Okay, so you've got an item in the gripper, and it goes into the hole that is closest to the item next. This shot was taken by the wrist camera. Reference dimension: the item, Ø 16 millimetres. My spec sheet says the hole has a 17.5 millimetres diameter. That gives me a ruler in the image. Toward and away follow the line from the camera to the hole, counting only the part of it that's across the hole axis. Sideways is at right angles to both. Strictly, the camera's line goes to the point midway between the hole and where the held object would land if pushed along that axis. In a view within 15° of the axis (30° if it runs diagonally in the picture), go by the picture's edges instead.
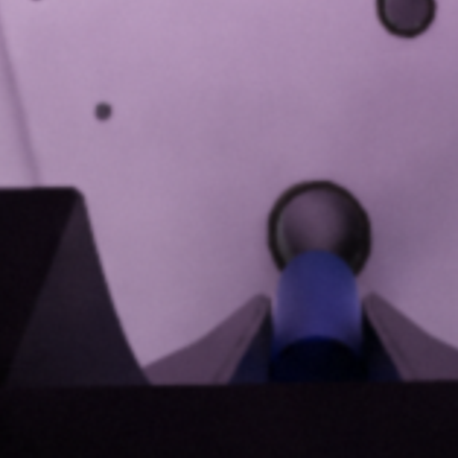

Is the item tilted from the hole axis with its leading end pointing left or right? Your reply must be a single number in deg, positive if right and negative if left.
-6
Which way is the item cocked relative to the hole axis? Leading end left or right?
left
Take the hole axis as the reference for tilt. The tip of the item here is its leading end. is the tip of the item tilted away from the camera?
yes
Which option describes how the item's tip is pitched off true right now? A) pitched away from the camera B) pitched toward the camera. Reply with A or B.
A
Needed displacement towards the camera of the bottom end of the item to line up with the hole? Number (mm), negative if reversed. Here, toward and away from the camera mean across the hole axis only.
8.4
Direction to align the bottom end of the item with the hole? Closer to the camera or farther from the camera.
closer
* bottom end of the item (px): (317, 292)
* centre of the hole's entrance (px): (319, 236)
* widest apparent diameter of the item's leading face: 88 px
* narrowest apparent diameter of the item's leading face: 81 px
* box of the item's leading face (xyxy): [276, 248, 357, 336]
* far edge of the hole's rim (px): (303, 278)
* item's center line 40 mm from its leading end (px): (318, 373)
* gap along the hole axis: 4.8 mm
